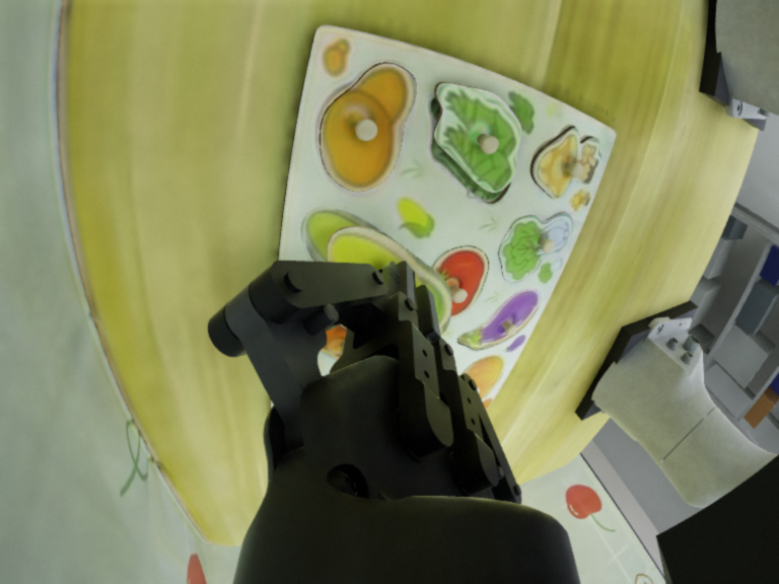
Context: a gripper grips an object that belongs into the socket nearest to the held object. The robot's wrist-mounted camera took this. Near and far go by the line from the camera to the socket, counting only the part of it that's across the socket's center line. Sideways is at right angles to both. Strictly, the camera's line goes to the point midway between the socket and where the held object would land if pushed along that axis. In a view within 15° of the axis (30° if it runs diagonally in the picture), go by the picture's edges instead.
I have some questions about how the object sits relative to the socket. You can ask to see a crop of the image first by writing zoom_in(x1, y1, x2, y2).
zoom_in(300, 110, 550, 360)
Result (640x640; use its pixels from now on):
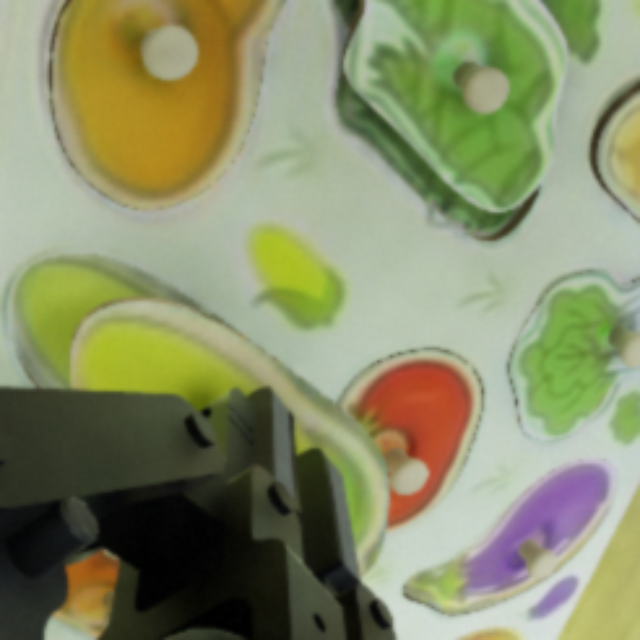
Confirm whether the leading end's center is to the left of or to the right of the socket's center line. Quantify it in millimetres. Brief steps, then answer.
Leading end at (229, 461), socket at (150, 389)
Gap along the axis ≈ 35.7 mm
Pushed straight in, it lands at (182, 378)
Its miss has a component of 33.5 px to the right
Scale that way ≈ 4.29 px/mm
Offset = 33.5 / 4.29 = 7.8 mm
Answer: 7.8 mm right
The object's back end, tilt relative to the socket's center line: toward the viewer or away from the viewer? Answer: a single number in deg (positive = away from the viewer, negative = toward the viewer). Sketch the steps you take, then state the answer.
If it were straight, the object would be seen about 39° from end-on
It's seen about 26° from end-on
Its back end leans 39 - 26 = 13° toward the viewer, so its leading end points away from the viewer
Answer: -13
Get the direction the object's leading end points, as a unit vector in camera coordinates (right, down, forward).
[-0.19, -0.40, 0.90]
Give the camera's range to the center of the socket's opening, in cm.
21.8 cm
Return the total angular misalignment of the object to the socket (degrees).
13
